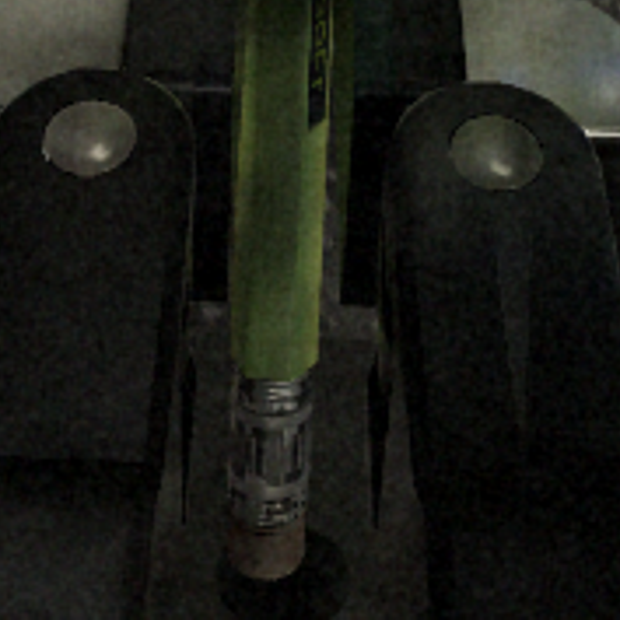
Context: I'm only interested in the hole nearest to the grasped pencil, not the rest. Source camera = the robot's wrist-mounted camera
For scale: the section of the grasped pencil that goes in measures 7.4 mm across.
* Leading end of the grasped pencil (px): (265, 555)
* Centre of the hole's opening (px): (283, 576)
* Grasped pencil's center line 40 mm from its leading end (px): (282, 136)
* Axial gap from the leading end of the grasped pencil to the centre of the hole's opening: 1.9 mm
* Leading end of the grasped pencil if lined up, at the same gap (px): (284, 558)
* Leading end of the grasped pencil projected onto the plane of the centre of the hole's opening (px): (264, 573)

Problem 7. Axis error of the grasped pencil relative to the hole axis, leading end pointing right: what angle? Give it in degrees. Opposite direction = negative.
1

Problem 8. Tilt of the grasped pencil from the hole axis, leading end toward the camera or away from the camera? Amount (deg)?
Toward, 5 degrees

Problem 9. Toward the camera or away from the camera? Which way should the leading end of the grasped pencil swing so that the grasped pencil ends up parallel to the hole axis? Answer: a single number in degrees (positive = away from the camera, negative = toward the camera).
5
